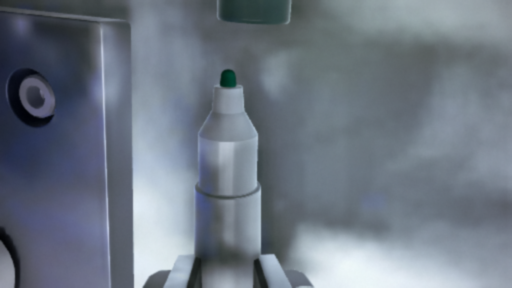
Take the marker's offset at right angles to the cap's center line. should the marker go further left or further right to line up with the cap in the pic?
further right
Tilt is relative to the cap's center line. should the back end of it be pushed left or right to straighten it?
left
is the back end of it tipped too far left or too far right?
right
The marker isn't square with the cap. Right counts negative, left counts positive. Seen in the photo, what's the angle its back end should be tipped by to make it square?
2°
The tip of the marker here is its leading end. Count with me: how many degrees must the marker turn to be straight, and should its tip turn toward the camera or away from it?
3 degrees, toward the camera.
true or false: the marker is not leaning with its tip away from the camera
false
